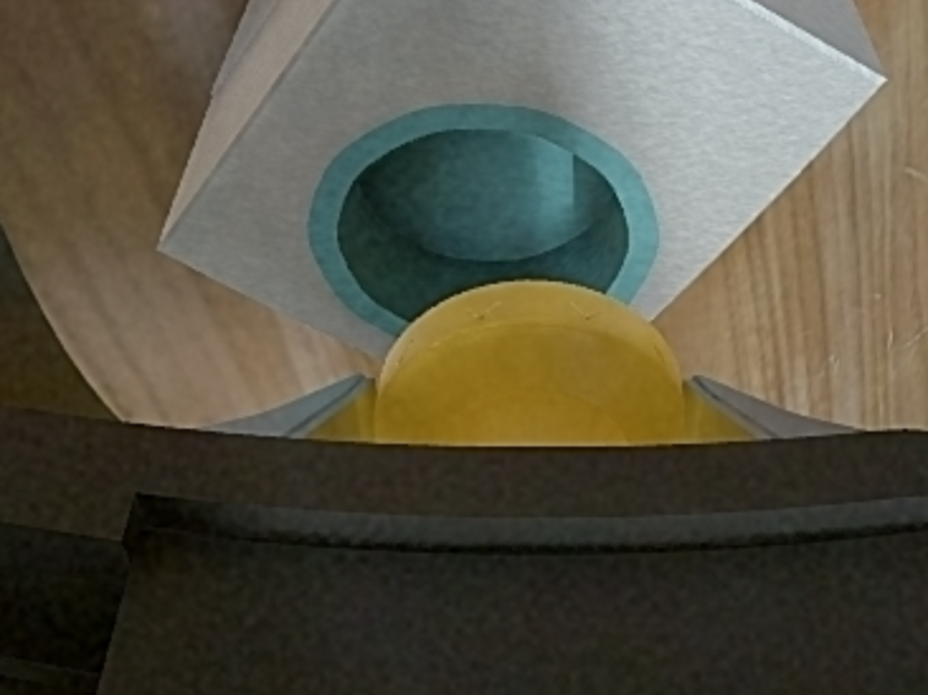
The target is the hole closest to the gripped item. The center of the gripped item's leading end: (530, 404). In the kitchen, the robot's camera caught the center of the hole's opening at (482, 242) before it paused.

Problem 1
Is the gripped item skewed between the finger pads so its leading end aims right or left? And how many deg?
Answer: 0°

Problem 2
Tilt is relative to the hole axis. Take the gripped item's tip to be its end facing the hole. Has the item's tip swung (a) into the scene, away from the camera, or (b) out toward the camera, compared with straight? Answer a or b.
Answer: a

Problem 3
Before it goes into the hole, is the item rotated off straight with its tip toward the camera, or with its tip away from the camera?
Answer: It's rotated with its tip away from the camera.

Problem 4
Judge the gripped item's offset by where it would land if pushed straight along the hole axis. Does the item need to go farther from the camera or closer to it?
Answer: Closer to the camera, by 7.3 mm.

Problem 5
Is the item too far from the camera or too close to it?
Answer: Too far from the camera, by 7.3 mm.

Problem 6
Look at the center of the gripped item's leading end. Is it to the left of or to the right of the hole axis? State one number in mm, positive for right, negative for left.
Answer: 7.2

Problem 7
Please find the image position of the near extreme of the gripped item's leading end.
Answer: (535, 279)

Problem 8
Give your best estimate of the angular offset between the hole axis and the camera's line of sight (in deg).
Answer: 42

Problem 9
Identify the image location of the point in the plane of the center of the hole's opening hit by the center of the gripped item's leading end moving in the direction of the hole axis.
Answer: (531, 278)

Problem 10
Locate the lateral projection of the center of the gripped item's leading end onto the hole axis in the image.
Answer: (476, 368)
